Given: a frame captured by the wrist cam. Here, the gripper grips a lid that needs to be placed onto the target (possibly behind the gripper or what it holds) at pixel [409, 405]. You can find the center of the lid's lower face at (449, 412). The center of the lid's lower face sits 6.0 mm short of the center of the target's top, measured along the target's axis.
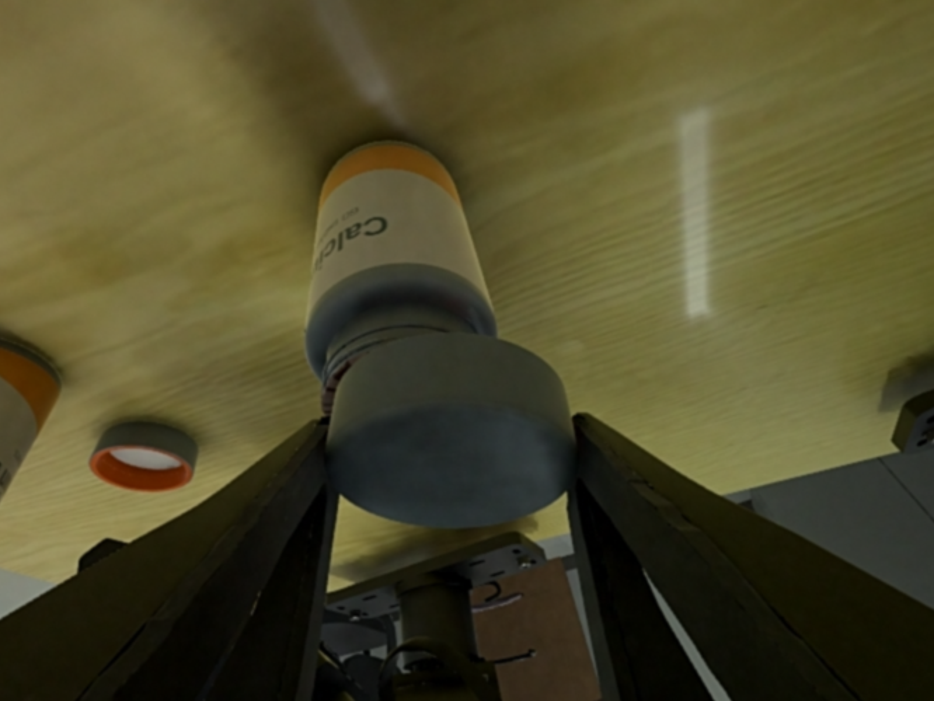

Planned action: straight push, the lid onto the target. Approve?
No. Tilt the lid's tail end 7° right, pivoting on its leading end. Move the lid 9.0 mm left and 3.3 mm to the far side. Then push it straight on.
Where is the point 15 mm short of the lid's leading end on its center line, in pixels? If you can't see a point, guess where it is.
(450, 474)
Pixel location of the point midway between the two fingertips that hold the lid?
(449, 438)
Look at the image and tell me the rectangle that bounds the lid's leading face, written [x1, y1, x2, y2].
[335, 331, 566, 468]
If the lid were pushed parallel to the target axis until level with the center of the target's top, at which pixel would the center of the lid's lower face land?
(446, 391)
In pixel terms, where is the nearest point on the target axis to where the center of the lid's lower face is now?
(411, 426)
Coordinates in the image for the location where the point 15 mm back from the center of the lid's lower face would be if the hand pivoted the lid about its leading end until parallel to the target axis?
(460, 473)
